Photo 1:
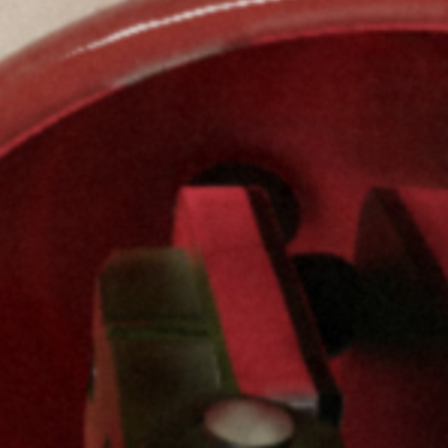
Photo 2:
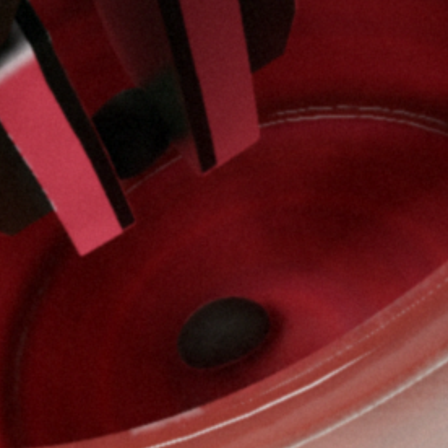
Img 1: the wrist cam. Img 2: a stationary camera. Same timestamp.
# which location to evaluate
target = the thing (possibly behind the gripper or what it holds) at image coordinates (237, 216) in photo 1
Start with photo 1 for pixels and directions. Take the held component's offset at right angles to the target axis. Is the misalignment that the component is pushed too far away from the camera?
No
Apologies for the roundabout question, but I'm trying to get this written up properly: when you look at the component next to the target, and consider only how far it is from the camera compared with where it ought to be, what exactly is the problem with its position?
It's too close to the camera
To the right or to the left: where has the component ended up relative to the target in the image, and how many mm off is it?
To the right, 4 mm
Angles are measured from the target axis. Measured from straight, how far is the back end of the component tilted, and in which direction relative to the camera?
5°, away from the camera
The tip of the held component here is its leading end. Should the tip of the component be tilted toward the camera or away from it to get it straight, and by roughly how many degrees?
Away from the camera, 5°
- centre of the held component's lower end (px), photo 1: (302,294)
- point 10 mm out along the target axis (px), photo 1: (244,253)
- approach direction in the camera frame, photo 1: [0.05, -0.38, 0.92]
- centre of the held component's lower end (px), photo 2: (131,143)
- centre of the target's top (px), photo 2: (213,322)
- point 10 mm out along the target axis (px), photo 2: (192,288)
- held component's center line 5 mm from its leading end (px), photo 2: (119,120)
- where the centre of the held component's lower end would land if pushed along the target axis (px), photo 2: (210,281)
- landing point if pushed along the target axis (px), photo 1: (269,163)
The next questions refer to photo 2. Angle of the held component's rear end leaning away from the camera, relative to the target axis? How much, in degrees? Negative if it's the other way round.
-5
